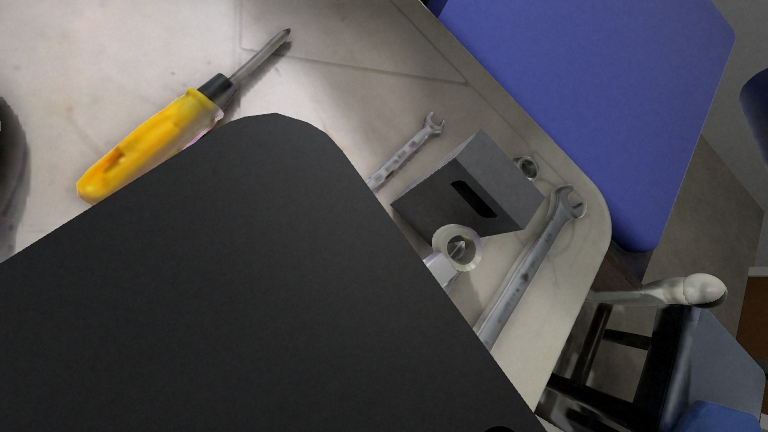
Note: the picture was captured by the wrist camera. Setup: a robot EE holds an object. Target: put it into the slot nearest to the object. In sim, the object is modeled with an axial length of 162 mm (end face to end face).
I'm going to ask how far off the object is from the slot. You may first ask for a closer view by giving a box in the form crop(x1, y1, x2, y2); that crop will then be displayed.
crop(380, 100, 550, 270)
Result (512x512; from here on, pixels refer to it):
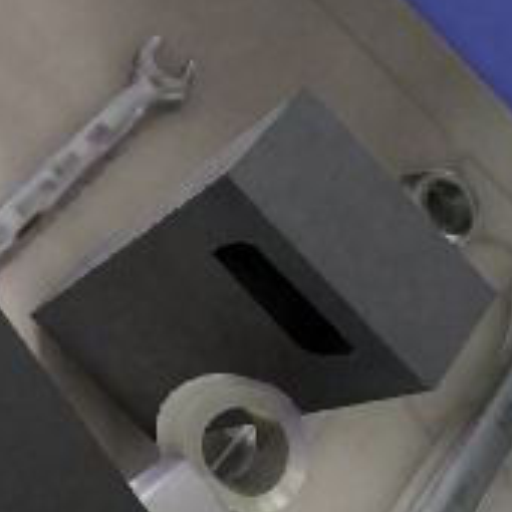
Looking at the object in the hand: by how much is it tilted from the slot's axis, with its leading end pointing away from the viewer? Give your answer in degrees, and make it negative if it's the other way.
-6.4
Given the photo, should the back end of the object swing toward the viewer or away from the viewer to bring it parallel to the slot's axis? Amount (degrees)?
6.4 degrees toward
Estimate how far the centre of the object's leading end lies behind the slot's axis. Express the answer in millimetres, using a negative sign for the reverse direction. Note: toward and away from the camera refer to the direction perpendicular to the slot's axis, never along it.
+13
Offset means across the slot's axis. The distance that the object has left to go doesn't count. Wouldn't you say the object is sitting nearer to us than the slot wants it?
No
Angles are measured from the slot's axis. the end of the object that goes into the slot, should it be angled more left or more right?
left
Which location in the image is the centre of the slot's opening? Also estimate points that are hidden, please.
(280, 300)
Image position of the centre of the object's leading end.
(285, 402)
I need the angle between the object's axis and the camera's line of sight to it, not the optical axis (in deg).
66.7
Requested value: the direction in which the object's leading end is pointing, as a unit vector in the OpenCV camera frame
[0.79, -0.58, 0.19]
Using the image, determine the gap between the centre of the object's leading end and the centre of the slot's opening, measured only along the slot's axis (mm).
7
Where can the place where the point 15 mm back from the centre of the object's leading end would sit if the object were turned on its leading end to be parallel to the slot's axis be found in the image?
(236, 469)
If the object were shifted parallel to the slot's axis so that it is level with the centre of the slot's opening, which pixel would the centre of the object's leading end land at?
(306, 374)
